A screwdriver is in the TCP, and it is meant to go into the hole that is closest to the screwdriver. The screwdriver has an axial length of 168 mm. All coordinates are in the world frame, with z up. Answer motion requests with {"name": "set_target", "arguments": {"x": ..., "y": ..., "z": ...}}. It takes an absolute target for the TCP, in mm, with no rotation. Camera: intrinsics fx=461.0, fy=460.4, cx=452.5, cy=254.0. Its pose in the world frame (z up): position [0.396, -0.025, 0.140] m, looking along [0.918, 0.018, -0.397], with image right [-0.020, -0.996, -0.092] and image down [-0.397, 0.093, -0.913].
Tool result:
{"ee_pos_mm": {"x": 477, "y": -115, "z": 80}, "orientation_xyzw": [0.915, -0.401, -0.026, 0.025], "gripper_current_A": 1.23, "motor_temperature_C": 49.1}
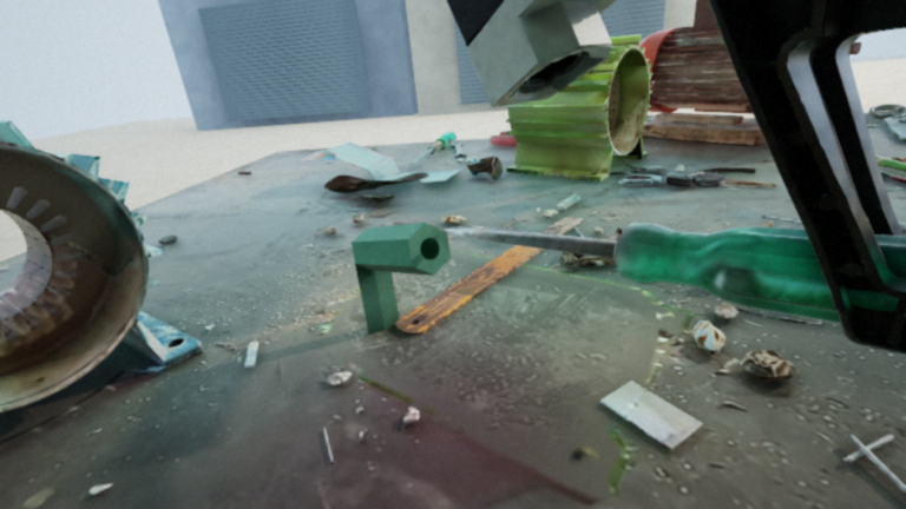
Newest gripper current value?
1.23 A

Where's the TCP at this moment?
{"x": 477, "y": -115, "z": 80}

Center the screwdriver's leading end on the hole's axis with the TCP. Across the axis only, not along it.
{"name": "set_target", "arguments": {"x": 470, "y": -109, "z": 74}}
